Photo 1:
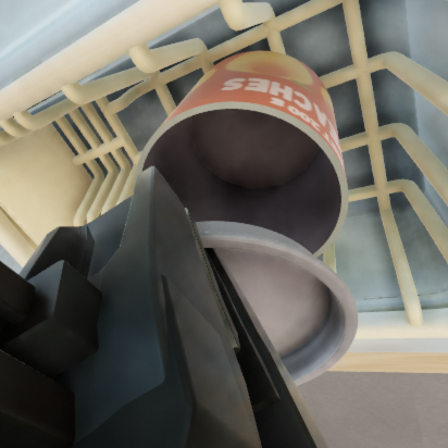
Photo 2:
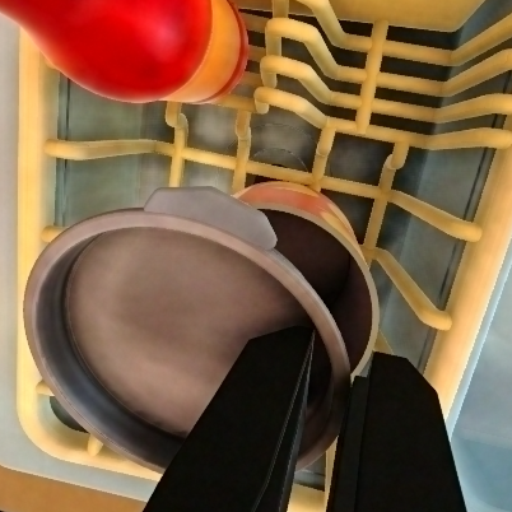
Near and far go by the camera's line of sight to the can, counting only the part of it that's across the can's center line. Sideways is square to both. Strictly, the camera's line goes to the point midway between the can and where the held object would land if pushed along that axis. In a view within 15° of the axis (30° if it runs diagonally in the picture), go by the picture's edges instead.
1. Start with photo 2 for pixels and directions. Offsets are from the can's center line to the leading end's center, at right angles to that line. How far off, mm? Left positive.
11.9 mm
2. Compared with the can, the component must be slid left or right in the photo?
Right
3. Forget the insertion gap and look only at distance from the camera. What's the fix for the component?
Move it away from the camera.
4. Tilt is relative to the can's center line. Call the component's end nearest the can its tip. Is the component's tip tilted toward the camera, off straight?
Yes.
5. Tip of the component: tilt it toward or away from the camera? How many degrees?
Away, 12°
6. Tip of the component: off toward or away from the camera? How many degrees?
Toward, 12°
